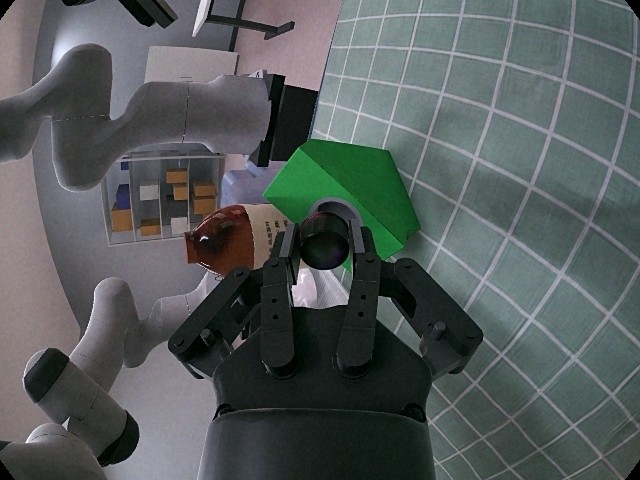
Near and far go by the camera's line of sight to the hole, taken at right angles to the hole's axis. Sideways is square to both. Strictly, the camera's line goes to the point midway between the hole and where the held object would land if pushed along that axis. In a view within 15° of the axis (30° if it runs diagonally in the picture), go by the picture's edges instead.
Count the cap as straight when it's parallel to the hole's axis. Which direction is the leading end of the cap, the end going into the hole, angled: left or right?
left

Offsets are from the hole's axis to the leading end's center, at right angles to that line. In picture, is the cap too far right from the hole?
No

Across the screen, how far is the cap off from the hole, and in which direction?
3.2 mm to the left

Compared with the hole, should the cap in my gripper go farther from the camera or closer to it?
It should go farther from the camera.
